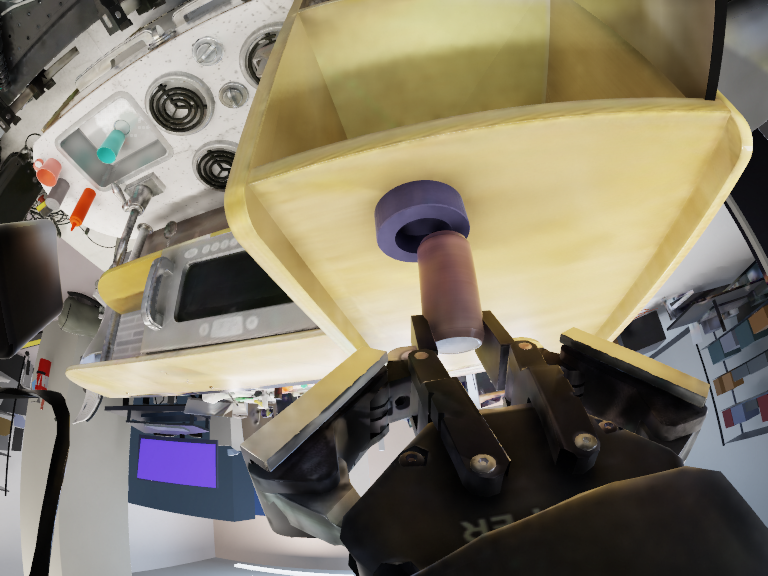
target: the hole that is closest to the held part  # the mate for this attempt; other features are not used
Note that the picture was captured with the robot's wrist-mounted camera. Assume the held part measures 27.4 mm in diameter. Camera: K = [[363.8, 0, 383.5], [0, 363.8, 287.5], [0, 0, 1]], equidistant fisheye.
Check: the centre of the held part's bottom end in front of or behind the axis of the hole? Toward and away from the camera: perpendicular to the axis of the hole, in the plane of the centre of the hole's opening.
behind
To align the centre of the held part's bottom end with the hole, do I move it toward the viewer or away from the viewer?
toward
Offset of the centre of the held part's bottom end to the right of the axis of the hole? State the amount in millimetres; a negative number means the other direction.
9
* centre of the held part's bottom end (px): [443, 244]
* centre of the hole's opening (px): [423, 236]
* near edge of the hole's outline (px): [419, 218]
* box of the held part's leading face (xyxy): [419, 229, 467, 257]
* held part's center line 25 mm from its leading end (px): [448, 287]
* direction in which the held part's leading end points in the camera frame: [-0.02, -0.88, 0.48]
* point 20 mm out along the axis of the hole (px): [430, 271]
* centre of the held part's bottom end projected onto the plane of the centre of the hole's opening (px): [442, 242]
